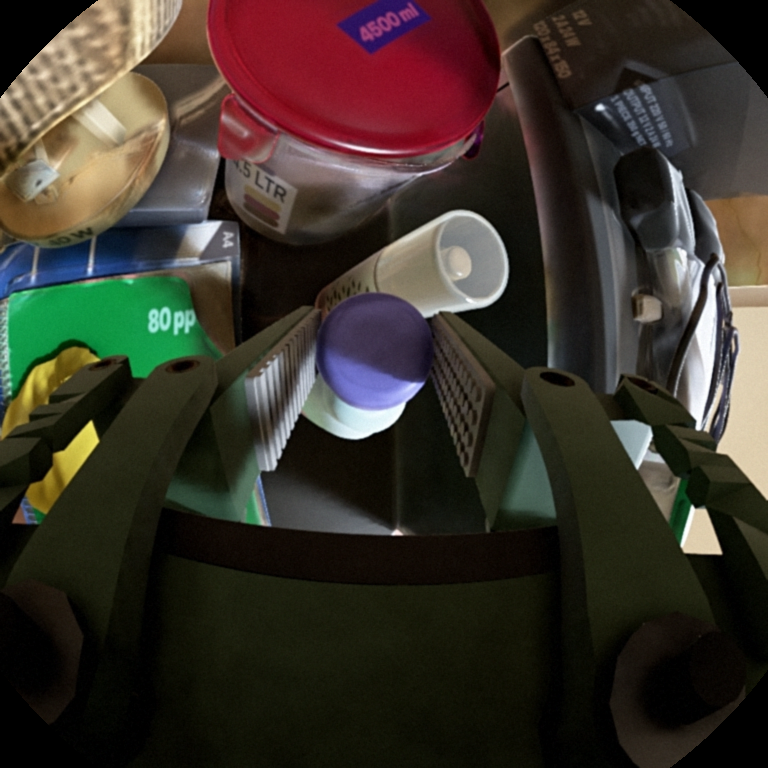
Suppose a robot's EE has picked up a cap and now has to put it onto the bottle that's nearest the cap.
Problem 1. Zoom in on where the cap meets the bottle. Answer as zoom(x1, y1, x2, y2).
zoom(230, 250, 470, 490)
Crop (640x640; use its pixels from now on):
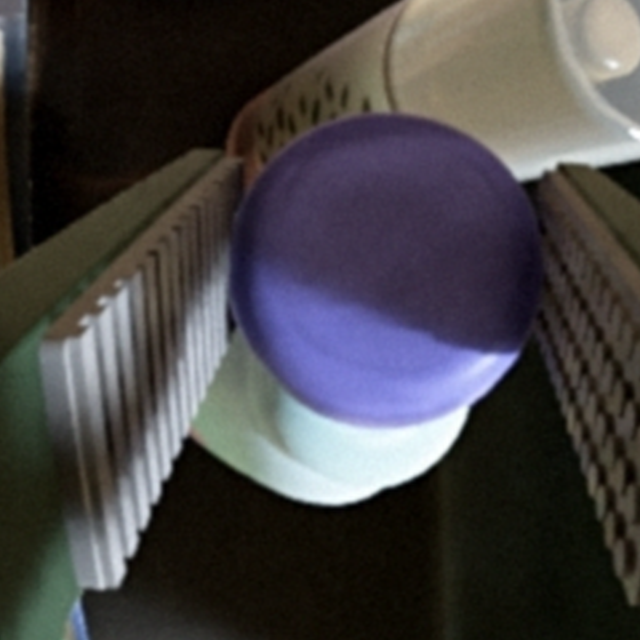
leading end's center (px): (384, 284)
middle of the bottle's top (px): (376, 378)
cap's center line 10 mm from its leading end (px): (385, 264)
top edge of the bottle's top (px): (391, 267)
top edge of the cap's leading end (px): (403, 150)
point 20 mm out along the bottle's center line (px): (431, 392)
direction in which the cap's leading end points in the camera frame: [-0.04, 0.18, 0.98]
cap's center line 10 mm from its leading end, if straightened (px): (416, 284)
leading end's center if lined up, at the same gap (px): (433, 392)
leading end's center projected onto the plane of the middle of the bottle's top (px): (332, 283)
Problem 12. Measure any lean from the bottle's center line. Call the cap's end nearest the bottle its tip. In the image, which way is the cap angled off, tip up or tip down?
Tip down
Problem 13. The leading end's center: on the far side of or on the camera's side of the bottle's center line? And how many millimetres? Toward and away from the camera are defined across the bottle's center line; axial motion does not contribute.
10.4 mm to the camera's side
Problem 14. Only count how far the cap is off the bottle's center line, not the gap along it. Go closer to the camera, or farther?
Farther.
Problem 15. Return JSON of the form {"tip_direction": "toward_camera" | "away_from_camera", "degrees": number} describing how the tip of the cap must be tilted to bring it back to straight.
{"tip_direction": "toward_camera", "degrees": 25.9}
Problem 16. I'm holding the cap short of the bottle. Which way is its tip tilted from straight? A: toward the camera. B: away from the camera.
B
